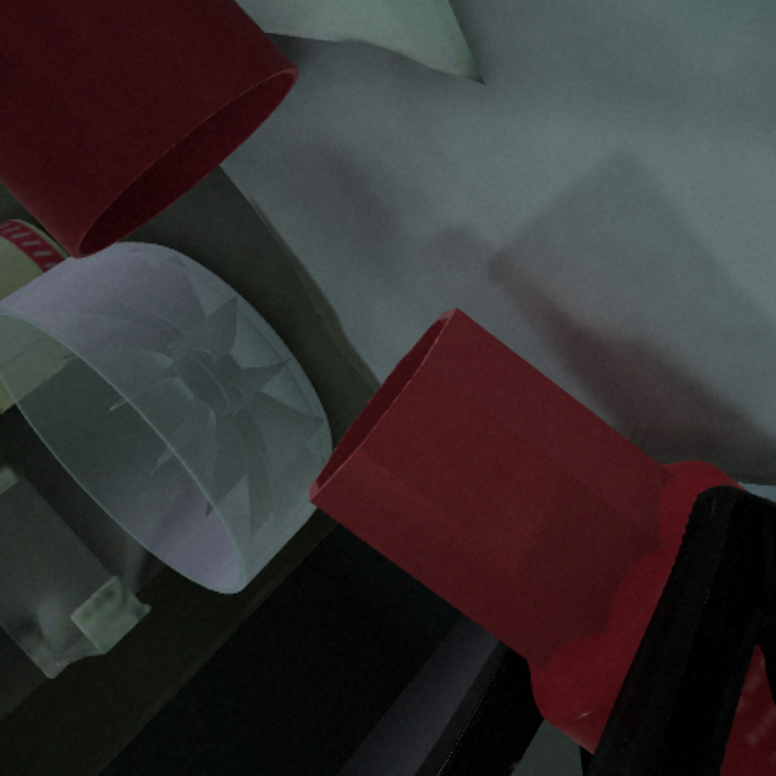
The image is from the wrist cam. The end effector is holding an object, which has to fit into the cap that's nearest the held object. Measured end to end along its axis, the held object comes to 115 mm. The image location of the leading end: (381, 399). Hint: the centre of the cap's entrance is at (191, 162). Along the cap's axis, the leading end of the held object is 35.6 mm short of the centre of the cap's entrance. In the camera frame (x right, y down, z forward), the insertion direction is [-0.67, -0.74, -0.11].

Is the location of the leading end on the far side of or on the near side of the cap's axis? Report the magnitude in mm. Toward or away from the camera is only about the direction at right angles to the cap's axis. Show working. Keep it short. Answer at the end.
Leading end at (381, 399), cap at (191, 162)
Gap along the axis ≈ 35.6 mm
Pushed straight in, it lands at (165, 173)
Its miss has a component of 8.3 px to the near side
Scale that way ≈ 1.42 px/mm
Offset = 8.3 / 1.42 = 5.8 mm
So: near side, 5.8 mm
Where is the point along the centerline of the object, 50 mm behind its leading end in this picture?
(707, 644)
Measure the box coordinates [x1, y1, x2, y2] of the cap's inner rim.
[80, 72, 292, 253]
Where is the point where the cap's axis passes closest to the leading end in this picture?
(395, 378)
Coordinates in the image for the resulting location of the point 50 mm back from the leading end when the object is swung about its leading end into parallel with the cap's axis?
(662, 694)
